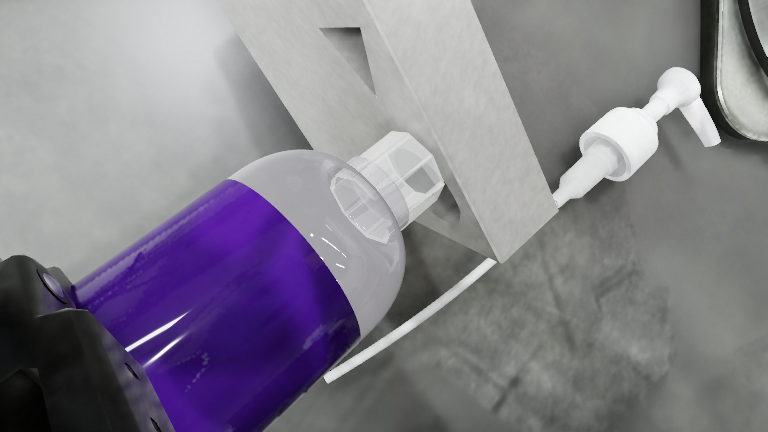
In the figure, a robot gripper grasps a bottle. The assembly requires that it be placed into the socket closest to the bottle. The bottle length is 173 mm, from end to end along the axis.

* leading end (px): (412,165)
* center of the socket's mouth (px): (426,186)
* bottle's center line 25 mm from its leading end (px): (341,223)
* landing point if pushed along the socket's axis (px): (420,158)
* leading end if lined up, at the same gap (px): (418,193)

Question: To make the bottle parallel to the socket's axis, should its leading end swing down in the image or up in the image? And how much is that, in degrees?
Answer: 0°

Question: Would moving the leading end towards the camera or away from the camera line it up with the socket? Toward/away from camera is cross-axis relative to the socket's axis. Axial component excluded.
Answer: away

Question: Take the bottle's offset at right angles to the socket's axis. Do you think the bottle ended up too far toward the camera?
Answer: Yes

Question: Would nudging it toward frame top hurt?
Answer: Yes

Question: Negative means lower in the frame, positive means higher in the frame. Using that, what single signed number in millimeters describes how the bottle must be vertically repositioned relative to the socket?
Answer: -7 mm

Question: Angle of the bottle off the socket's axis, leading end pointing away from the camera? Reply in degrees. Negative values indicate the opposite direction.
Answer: 11
